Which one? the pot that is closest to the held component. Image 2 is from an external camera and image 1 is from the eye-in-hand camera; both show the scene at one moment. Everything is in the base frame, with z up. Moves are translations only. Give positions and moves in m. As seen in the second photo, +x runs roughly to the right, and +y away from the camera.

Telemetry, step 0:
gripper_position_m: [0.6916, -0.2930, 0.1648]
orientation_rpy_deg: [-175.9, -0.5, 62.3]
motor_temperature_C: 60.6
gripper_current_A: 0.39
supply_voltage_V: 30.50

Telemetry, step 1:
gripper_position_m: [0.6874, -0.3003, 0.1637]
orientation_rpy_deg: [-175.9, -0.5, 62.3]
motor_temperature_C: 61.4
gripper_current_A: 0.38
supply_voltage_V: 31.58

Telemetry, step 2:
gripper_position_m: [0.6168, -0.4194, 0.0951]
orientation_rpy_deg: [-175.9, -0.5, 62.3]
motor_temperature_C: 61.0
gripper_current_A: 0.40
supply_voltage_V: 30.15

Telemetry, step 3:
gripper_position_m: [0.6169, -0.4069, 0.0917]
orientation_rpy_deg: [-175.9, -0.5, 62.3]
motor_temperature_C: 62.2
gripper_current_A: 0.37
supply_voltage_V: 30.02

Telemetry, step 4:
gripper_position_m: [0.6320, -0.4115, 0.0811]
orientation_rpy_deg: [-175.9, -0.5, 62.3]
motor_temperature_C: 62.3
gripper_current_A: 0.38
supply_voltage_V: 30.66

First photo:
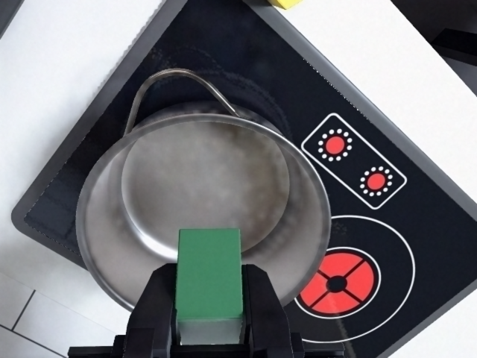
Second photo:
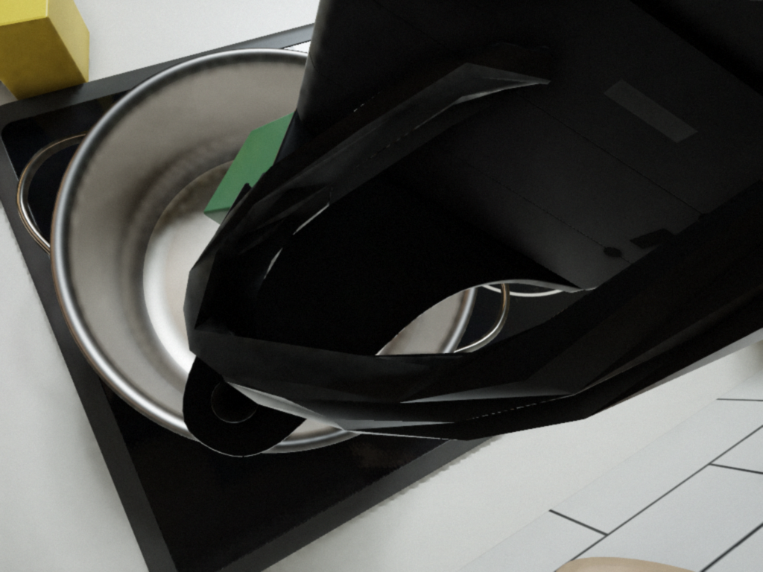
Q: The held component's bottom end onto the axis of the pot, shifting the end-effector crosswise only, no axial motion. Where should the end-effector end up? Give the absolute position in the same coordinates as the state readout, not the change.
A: [0.6318, -0.4134, 0.0811]

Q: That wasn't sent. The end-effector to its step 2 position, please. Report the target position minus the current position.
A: [-0.0152, -0.0079, 0.0140]
